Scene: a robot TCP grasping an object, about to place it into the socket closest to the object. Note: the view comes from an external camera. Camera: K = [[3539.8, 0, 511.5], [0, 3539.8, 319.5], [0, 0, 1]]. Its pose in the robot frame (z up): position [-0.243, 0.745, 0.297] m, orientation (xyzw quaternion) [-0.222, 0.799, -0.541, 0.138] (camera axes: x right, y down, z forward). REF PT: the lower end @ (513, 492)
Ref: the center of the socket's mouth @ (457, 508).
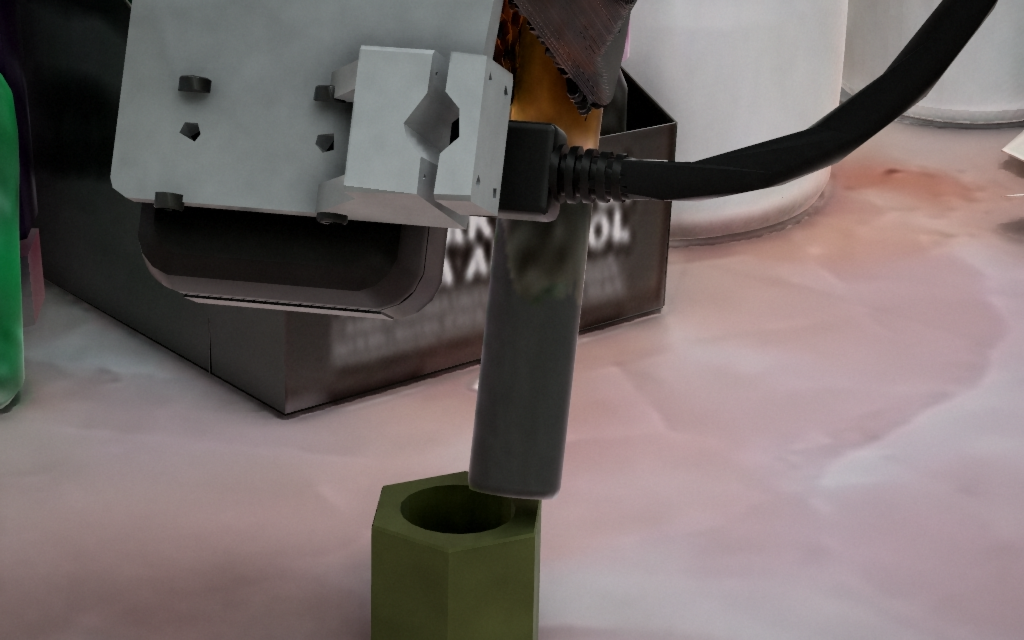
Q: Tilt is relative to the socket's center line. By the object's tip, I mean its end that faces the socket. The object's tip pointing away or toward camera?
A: toward

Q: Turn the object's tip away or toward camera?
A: away

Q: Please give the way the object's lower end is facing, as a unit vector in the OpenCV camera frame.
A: [-0.11, 0.99, 0.06]

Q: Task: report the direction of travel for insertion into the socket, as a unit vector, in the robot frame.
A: [0.00, 0.00, -1.00]

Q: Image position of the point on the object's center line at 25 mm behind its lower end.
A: (529, 351)

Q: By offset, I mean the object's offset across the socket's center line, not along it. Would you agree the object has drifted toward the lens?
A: Yes

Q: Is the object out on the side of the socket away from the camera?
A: No

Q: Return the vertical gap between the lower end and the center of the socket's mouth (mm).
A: 4.8

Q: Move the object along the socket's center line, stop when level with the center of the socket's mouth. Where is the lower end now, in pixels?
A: (512, 517)

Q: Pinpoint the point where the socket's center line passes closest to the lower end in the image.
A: (457, 484)

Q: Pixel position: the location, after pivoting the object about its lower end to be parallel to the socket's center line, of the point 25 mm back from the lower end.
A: (516, 361)

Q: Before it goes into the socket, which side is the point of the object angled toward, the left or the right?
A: It's angled toward the left.

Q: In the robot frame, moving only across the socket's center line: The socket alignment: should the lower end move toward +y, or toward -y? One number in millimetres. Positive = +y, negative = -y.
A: 2.1

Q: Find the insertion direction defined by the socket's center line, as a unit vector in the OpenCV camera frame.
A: [-0.02, 0.93, 0.38]

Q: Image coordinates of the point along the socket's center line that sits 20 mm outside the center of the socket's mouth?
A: (459, 404)

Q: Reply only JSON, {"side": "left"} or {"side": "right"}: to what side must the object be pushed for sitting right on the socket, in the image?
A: {"side": "left"}

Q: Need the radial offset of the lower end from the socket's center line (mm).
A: 10.3
